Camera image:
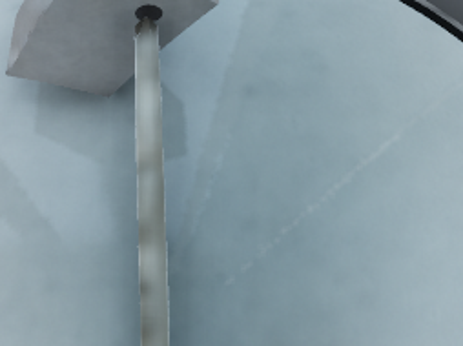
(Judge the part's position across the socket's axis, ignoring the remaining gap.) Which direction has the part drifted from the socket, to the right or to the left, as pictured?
It has drifted to the left.
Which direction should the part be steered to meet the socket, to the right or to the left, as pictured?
It should be steered to the right.
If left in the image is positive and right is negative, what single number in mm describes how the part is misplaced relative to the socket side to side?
+0.7 mm
